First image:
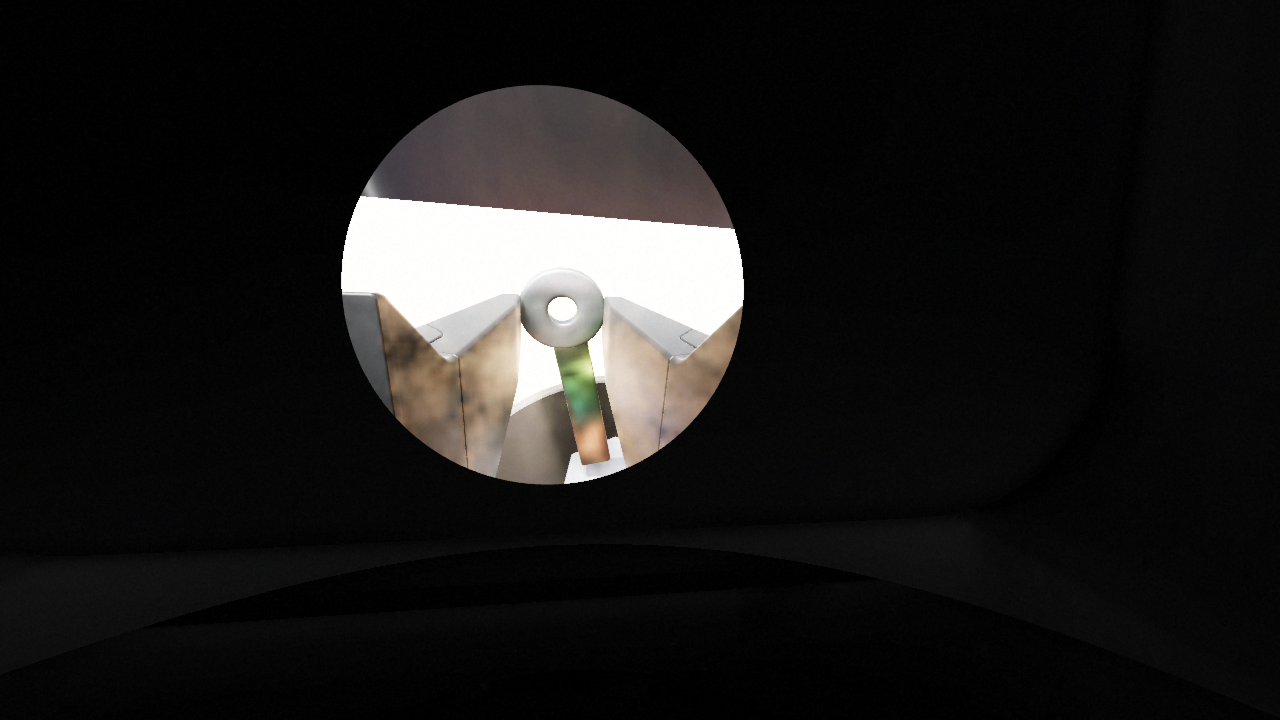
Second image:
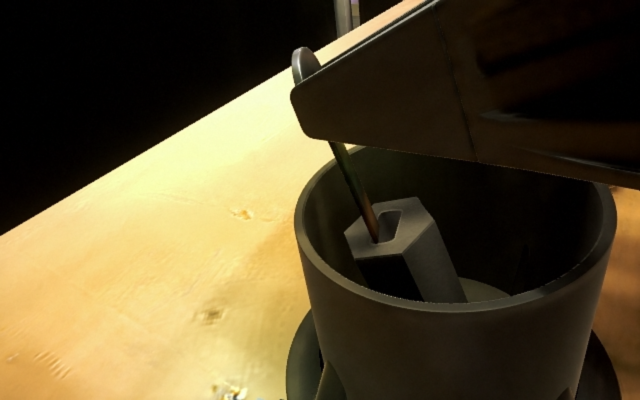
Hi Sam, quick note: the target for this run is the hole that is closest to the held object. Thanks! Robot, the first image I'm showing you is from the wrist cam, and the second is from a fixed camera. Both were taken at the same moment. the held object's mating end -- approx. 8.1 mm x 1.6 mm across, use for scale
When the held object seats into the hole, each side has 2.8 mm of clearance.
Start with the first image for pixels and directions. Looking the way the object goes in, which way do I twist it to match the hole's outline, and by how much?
Clockwise, 10°

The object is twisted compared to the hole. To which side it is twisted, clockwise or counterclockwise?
Counterclockwise

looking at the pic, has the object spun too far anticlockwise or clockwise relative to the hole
anticlockwise

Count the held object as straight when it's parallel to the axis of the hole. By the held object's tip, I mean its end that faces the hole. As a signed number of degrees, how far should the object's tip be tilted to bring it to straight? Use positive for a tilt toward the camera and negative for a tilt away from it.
+3°

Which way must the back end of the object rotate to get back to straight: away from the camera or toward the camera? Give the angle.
Away from the camera, 3°

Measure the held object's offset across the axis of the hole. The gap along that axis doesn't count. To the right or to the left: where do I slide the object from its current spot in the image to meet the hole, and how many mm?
To the right, 3.7 mm

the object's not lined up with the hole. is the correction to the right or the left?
to the right

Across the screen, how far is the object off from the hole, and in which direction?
3.7 mm to the left

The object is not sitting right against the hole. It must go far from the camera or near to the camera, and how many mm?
Near to the camera, by 2.4 mm.

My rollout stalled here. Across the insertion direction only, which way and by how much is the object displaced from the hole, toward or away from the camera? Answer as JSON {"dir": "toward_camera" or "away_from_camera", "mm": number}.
{"dir": "away_from_camera", "mm": 2.4}
